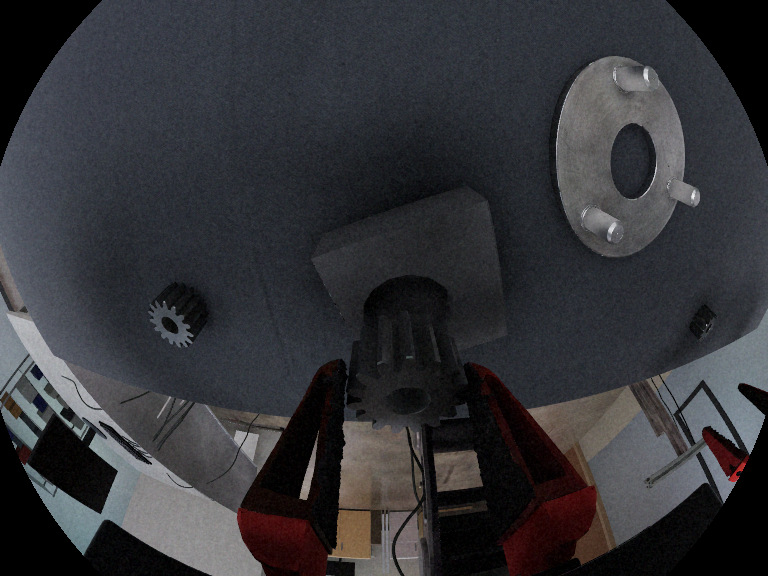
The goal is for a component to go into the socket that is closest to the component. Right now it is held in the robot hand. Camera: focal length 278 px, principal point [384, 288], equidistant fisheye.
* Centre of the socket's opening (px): [408, 315]
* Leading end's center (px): [403, 353]
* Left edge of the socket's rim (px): [363, 320]
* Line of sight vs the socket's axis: 38°
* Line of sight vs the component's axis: 42°
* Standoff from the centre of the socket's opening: 30.5 mm
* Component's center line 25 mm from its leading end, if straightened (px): [408, 404]
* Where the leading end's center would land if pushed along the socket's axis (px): [399, 309]

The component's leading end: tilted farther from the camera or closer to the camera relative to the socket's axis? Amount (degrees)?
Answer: Farther, 4°

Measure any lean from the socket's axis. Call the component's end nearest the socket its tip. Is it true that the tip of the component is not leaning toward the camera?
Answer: Yes

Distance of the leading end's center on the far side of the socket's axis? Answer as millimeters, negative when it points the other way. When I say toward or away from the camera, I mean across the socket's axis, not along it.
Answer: -4.1
